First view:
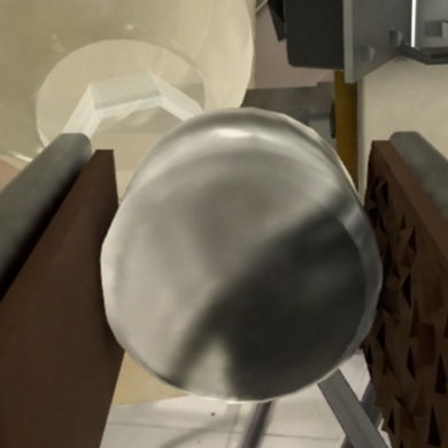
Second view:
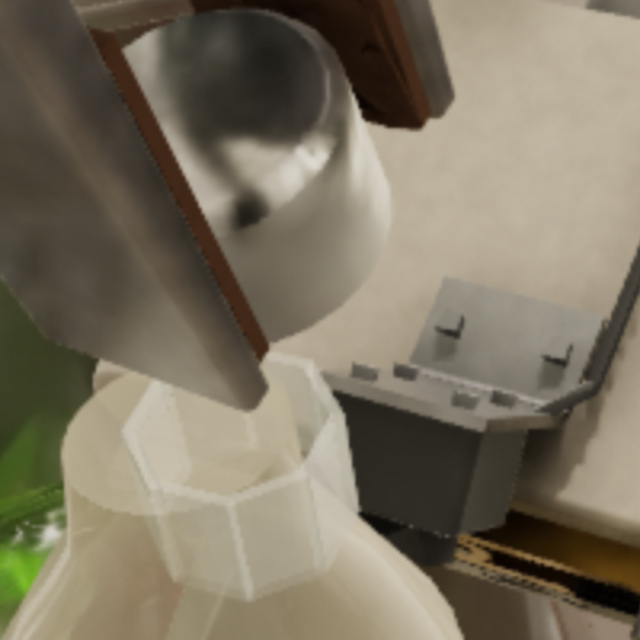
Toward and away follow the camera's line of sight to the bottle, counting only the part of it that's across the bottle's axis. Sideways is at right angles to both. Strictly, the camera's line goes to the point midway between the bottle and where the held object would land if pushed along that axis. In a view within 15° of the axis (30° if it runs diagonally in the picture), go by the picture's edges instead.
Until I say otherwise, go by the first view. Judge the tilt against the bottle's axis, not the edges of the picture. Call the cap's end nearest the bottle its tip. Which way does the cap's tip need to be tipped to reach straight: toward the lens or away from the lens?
Toward the lens, by 6.4°.
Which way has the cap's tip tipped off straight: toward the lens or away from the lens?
Away from the lens, by 6.4°.
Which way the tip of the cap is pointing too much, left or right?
It points too much to the right.
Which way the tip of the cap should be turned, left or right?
It should be turned to the left.
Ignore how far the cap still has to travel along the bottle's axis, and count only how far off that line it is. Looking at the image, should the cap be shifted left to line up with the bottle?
Yes
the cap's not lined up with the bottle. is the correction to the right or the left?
to the left
